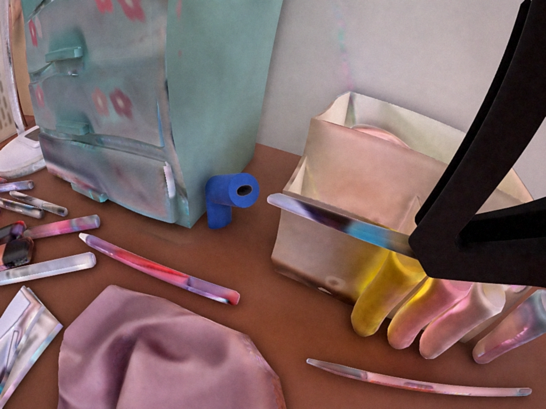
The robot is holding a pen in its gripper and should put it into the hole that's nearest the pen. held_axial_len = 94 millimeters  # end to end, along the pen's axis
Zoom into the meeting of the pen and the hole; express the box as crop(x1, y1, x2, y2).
crop(200, 130, 340, 270)
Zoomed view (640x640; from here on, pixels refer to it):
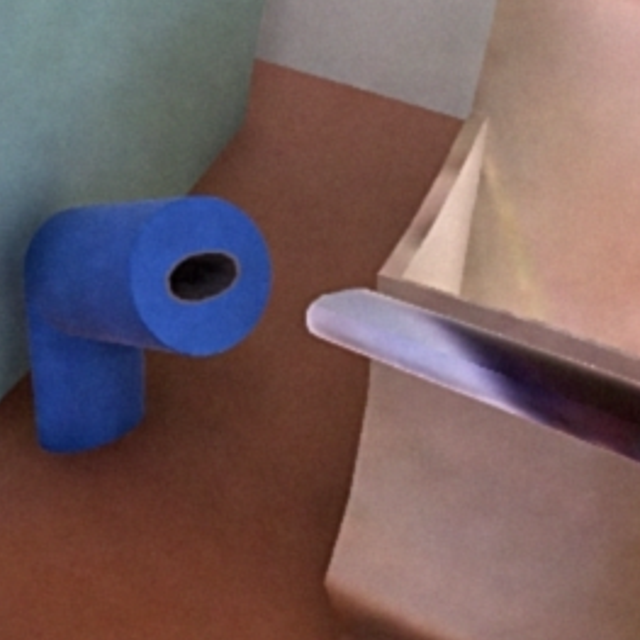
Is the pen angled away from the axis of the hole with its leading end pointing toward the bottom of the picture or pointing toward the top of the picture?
up
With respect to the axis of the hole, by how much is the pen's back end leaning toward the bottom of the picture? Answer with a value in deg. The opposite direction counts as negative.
10
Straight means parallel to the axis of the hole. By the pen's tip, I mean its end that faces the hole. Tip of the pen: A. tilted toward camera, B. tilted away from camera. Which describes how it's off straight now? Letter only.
A
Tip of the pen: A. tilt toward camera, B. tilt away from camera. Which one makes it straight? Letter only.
B
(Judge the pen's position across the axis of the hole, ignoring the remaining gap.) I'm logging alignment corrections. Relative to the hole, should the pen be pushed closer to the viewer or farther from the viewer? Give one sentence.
It should be pushed farther from the viewer.
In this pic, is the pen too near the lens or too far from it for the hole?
Too near
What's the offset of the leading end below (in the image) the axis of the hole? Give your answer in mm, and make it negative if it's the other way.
2.7
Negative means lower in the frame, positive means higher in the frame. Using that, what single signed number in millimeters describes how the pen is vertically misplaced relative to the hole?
-2.7 mm
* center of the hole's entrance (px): (203, 276)
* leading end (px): (328, 307)
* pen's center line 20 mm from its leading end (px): (480, 359)
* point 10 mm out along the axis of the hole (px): (242, 277)
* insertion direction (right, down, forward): [-0.56, -0.07, 0.83]
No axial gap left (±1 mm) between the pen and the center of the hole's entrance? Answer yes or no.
no
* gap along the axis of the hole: 33.4 mm
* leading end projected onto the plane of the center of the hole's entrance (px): (180, 296)
